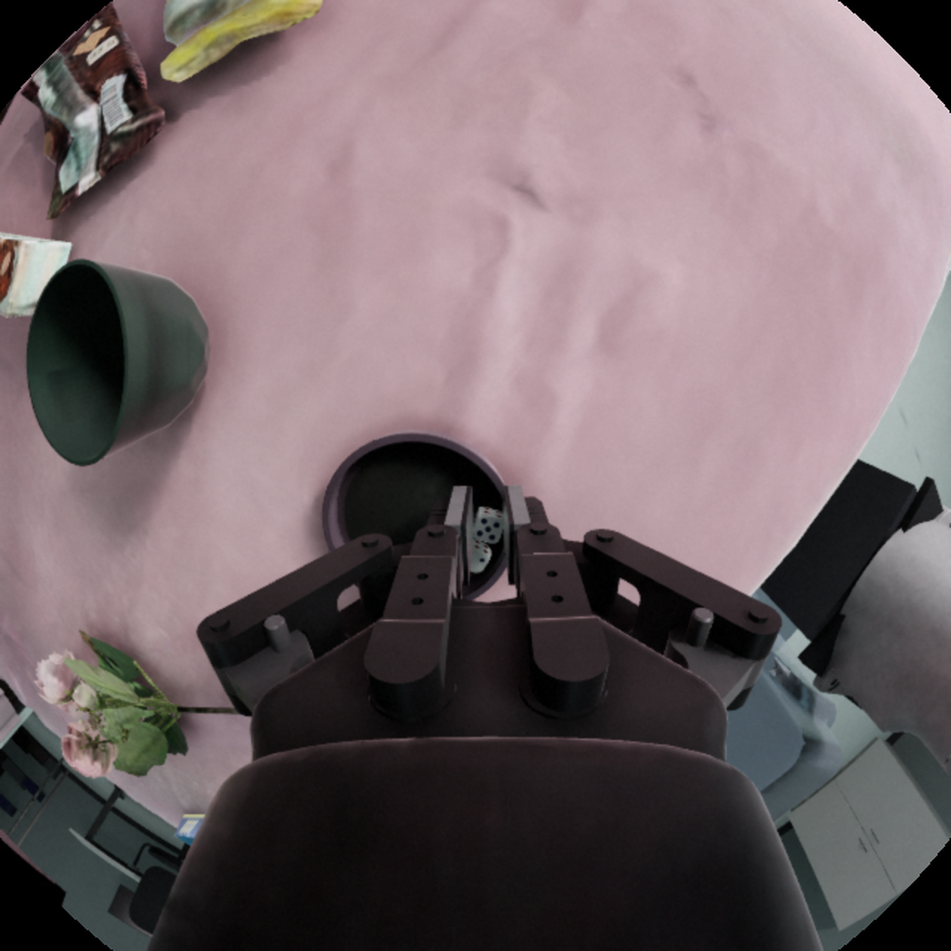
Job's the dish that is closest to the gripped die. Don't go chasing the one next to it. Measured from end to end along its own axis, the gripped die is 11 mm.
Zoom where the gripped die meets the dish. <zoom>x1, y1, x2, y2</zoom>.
<zoom>130, 290, 720, 880</zoom>
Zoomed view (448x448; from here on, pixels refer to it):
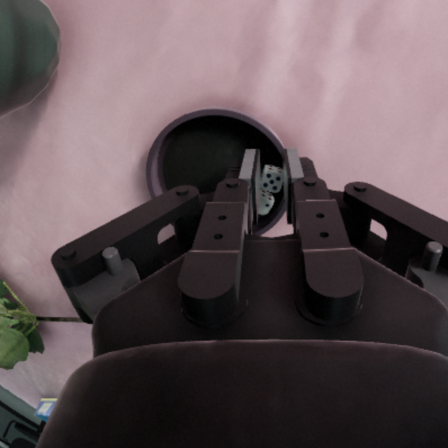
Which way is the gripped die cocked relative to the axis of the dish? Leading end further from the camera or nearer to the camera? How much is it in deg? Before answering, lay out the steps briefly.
Leading end at [271, 175]
10 mm back along its center line: [271, 181]
If it were straight, that would be at [272, 183]
The difference has a component of 2.2 px nearer to the camera
At about 1.83 px/mm, that's 2.2 / 1.83 = 1.2 mm
Its tail end leans asin(1.2 / 10) = 7° that way, so its leading end points further from the camera
Final answer: further, 7°
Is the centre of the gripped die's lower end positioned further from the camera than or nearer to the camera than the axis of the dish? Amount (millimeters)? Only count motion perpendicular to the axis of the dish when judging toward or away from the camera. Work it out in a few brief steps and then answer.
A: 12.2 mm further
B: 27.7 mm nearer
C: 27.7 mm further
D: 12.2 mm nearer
Leading end at [271, 175], dish at [217, 183]
Gap along the axis ≈ 3.6 mm
Pushed straight in, it lands at [271, 172]
Its miss has a component of 20.3 px nearer to the camera
Scale that way ≈ 1.67 px/mm
Offset = 20.3 / 1.67 = 12.2 mm
Final answer: D
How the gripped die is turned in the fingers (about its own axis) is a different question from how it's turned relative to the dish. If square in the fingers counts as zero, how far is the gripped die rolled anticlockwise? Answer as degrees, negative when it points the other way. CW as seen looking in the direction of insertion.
-20
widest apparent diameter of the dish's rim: 137 px
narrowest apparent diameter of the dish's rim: 122 px
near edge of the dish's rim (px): [226, 116]
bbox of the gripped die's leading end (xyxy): [258, 162, 284, 187]
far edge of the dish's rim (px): [210, 239]
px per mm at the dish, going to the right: 1.8
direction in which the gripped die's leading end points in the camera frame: [0.03, -0.19, 0.98]
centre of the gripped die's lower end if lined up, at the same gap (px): [216, 186]
